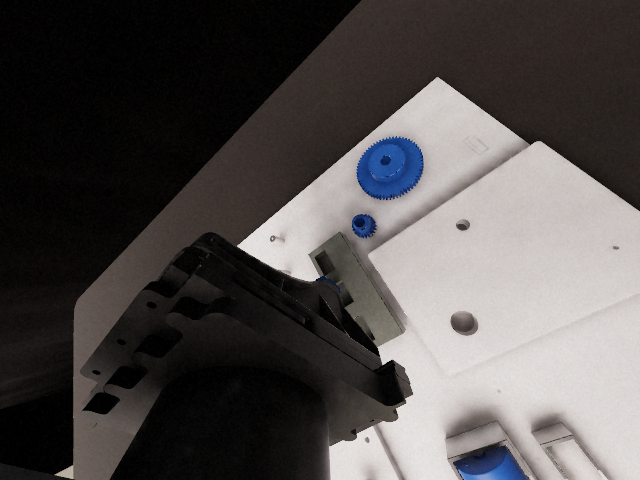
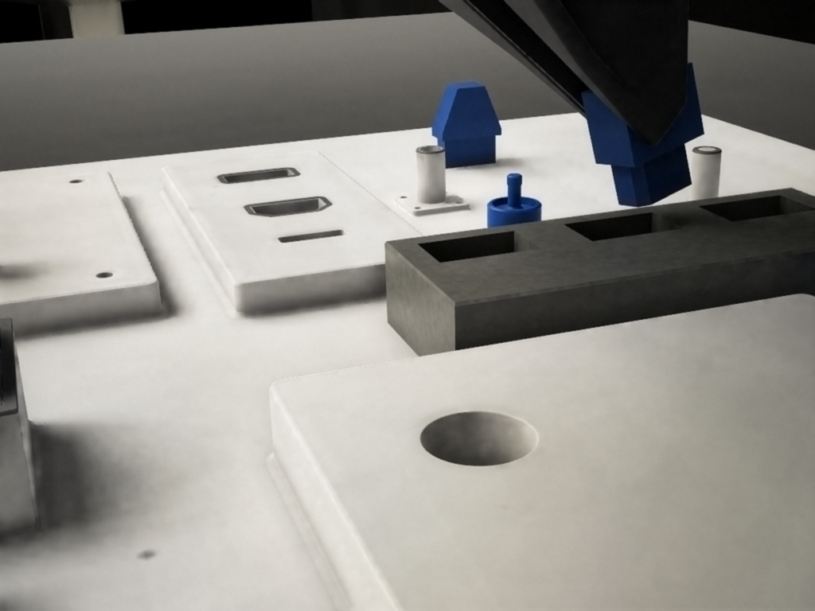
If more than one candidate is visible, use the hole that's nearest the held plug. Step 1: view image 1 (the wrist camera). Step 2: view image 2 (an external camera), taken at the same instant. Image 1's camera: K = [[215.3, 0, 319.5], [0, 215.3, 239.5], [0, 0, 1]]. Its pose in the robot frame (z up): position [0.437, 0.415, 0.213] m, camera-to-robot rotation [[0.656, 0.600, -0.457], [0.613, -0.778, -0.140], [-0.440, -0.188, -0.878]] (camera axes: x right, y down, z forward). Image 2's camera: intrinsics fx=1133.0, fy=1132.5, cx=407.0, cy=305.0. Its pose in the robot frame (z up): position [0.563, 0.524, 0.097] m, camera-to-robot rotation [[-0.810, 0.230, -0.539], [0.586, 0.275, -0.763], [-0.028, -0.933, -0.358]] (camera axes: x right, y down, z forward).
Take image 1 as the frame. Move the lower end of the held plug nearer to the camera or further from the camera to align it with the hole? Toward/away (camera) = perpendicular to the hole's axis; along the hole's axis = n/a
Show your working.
Image 1: leading end at [332, 286], hole at [341, 294]
Image 2: leading end at [658, 192], hole at [623, 226]
Let g be the gap along the axis, d the offset away from image 1's camera, and s the offset downward in image 1
s ≈ -7.4 mm
In image 1 it looks 7.8 mm out along the axis: 0.35 g + 0.93 d + 0.05 s = 7.8
In image 2 it looks 7.4 mm out along the axis: 0.96 g + 0.29 d - 0.01 s = 7.4
Solving: g = 5.6 mm, d = 6.7 mm
Answer: Nearer

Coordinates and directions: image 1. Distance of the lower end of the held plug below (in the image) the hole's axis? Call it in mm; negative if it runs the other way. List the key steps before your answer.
Leading end at [332, 286], hole at [341, 294]
Gap along the axis ≈ 5.7 mm
Pushed straight in, it lands at [334, 286]
Its miss has a component of 8.4 px toward the top of the picture
Scale that way ≈ 1.13 px/mm
Offset = 8.4 / 1.13 = 7.4 mm
Answer: -7.4

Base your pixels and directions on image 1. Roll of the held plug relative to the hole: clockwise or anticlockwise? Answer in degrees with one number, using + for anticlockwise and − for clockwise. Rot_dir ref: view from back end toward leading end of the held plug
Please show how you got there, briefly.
Across its leading end, its midline runs from [325, 279] to [338, 292]
Matched to the hole, that would run from [327, 278] to [337, 294]
So it's rolled about 14° anticlockwise
Answer: +14

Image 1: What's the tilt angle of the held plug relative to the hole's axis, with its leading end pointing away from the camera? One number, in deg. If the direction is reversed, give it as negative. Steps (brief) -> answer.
Leading end at [332, 286]
10 mm back along its center line: [328, 288]
If it were straight, that would be at [327, 286]
The difference has a component of 0.4 px nearer to the camera
At about 1.07 px/mm, that's 0.4 / 1.07 = 0.4 mm
Its back end leans asin(0.4 / 10) = 2° that way, so its leading end points further from the camera
Answer: +2

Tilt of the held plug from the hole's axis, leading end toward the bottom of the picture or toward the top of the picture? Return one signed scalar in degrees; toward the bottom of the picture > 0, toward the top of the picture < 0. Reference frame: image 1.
-13
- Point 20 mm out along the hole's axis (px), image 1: [333, 295]
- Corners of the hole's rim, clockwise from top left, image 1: [330, 287], [341, 279], [354, 301], [342, 309]
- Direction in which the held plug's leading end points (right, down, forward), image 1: [0.39, -0.03, 0.92]
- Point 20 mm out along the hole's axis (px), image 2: [627, 134]
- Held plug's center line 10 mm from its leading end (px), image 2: [650, 149]
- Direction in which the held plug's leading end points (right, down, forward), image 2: [0.26, 0.90, 0.35]
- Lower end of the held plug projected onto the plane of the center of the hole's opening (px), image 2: [657, 217]
